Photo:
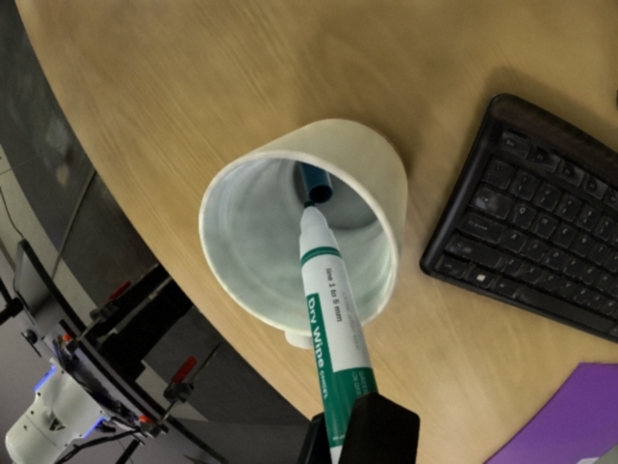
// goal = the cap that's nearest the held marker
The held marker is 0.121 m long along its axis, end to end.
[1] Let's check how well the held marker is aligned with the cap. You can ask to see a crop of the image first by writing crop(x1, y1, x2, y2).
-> crop(250, 130, 360, 240)
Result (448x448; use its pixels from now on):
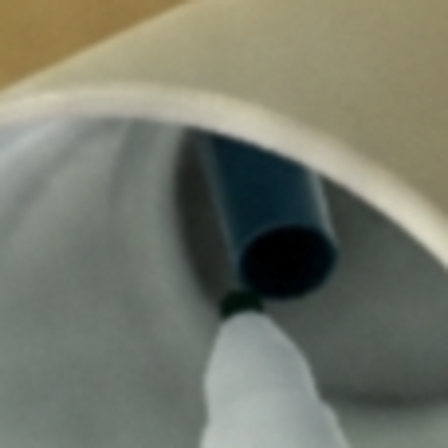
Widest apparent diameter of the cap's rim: 95 px
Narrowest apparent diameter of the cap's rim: 71 px
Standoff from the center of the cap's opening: 14 mm
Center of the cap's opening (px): (286, 262)
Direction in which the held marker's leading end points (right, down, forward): [-0.14, -0.73, 0.67]
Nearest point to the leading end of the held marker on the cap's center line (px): (303, 329)
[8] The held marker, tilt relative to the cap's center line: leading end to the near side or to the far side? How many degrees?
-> Near side, 0.3°
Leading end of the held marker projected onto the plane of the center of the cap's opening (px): (229, 225)
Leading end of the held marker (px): (243, 292)
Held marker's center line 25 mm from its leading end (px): (277, 441)
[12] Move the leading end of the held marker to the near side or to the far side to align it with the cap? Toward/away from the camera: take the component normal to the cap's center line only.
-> Far side
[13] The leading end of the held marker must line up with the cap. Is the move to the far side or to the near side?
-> Far side
